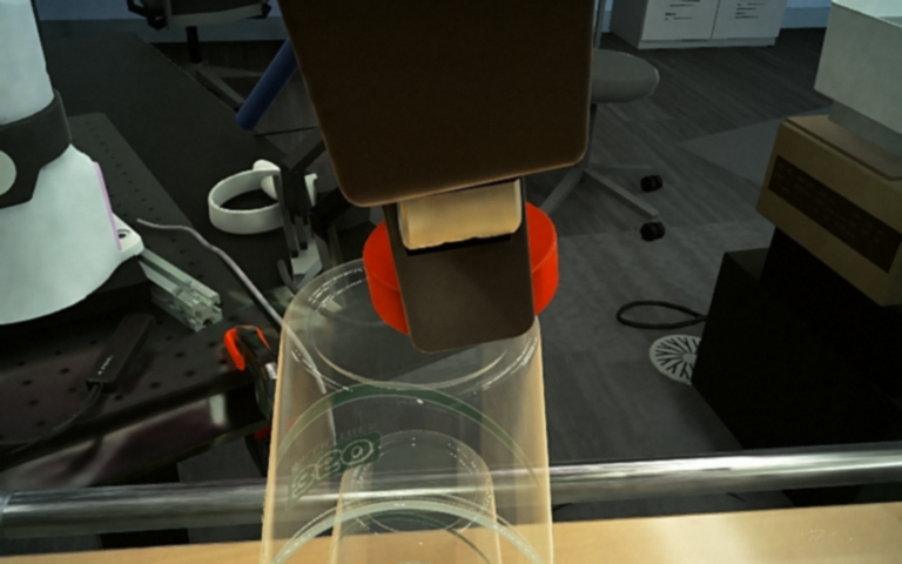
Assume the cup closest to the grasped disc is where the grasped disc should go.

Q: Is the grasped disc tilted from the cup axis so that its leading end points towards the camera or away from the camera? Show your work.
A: Leading end at (464, 282)
10 mm back along its center line: (458, 240)
If it were straight, that would be at (466, 238)
The difference has a component of 1.3 px towards the camera
At about 2.57 px/mm, that's 1.3 / 2.57 = 0.5 mm
Its top leans asin(0.5 / 10) = 3° that way, so its leading end points away from the camera
=> Away
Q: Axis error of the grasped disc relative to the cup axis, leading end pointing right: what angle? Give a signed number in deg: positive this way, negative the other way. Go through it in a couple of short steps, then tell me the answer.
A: Leading end at (464, 282)
10 mm back along its center line: (458, 240)
If it were straight, that would be at (466, 238)
The difference has a component of 8.2 px left
At about 5.24 px/mm, that's 8.2 / 5.24 = 1.6 mm
Its top leans asin(1.6 / 10) = 9° that way, so its leading end points right
=> 9
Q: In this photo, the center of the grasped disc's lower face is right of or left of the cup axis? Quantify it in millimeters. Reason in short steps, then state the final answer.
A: Leading end at (464, 282), cup at (411, 325)
Gap along the axis ≈ 9.7 mm
Pushed straight on, it lands at (461, 322)
Its miss has a component of 49.8 px right
Scale that way ≈ 4.91 px/mm
Offset = 49.8 / 4.91 = 10.1 mm
=> 10.1 mm right
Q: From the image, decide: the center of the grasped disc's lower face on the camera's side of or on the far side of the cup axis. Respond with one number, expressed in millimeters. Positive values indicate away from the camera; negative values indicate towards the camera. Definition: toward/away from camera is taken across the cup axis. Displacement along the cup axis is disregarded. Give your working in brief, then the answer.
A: Leading end at (464, 282), cup at (411, 325)
Gap along the axis ≈ 9.7 mm
Pushed straight on, it lands at (461, 322)
Its miss has a component of 4.4 px away from the camera
Scale that way ≈ 2.87 px/mm
Offset = 4.4 / 2.87 = 1.5 mm
=> 1.5
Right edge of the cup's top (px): (513, 329)
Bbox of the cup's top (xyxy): [309, 272, 512, 392]
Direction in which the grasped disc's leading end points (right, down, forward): [0.12, 0.81, 0.57]
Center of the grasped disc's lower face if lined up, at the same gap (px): (412, 285)
